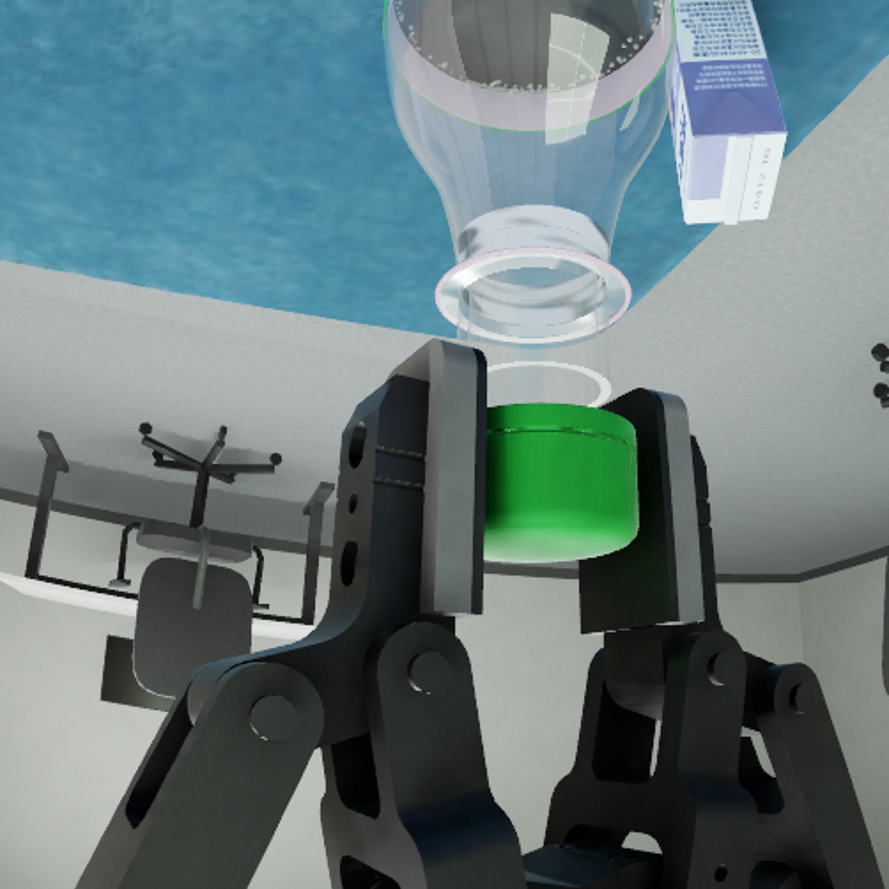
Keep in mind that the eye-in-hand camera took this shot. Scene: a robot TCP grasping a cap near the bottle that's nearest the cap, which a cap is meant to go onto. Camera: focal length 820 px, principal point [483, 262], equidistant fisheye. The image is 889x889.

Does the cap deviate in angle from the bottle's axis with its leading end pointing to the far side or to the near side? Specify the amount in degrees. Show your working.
If it were straight, the cap would be seen about 71° from end-on
It's seen about 72° from end-on
Its back end leans 72 - 71 = 1° to the far side, so its leading end points to the near side
Answer: 1° to the near side
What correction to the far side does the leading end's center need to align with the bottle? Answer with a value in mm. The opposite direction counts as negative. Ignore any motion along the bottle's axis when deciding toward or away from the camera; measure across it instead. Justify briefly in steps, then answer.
Leading end at [535, 437], bottle at [533, 392]
Gap along the axis ≈ 8.5 mm
Pushed straight on, it lands at [535, 386]
Its miss has a component of 6.5 px to the near side
Scale that way ≈ 2.36 px/mm
Offset = 6.5 / 2.36 = 2.8 mm
Answer: +2.8
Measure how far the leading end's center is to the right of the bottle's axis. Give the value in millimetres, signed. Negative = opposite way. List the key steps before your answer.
Leading end at [535, 437], bottle at [533, 392]
Gap along the axis ≈ 8.5 mm
Pushed straight on, it lands at [535, 386]
Its miss has a component of 1.8 px right
Scale that way ≈ 6.33 px/mm
Offset = 1.8 / 6.33 = 0.3 mm
Answer: +0.3
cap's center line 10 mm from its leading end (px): [536, 500]
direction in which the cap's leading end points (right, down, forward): [0.01, -0.86, 0.51]
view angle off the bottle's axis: 68°
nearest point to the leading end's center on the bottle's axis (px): [533, 443]
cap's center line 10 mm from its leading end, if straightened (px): [535, 500]
